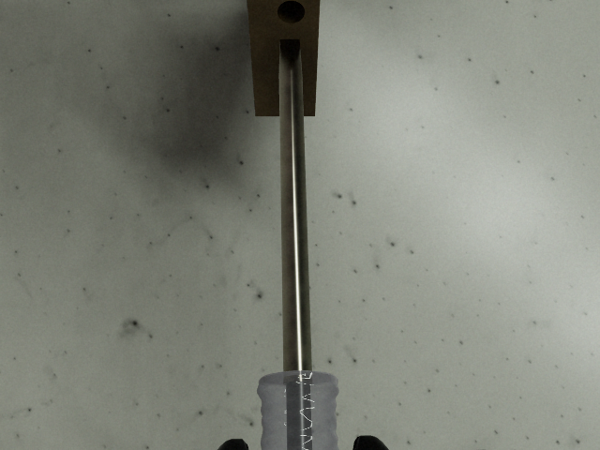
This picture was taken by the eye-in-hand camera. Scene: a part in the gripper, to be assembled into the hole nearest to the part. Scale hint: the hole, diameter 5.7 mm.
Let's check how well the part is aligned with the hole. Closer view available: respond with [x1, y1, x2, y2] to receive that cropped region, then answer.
[150, 0, 390, 240]
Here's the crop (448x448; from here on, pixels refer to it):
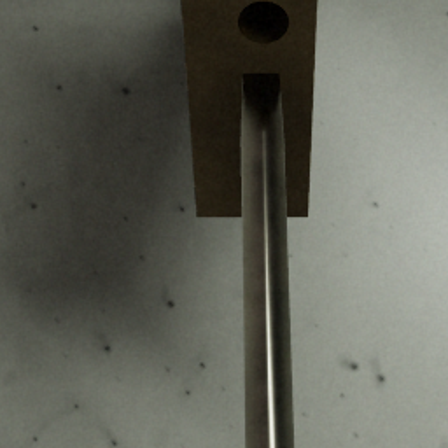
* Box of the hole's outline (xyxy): [237, 1, 289, 43]
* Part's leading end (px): (260, 74)
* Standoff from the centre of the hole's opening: 2 mm
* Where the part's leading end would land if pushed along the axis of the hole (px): (260, 61)
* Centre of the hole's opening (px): (263, 22)
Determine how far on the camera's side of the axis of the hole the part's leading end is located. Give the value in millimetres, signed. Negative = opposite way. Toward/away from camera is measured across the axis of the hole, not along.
-5
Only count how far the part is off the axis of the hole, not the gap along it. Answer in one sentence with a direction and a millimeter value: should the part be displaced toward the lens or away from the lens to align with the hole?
It should be displaced 5 mm toward the lens.
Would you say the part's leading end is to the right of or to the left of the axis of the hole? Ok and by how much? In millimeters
0 mm
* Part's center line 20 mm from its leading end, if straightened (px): (260, 205)
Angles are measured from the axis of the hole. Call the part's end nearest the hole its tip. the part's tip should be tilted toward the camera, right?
no
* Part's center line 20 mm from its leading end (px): (264, 222)
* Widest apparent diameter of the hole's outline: 51 px
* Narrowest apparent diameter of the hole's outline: 42 px
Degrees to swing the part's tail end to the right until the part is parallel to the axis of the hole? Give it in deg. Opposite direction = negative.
-1
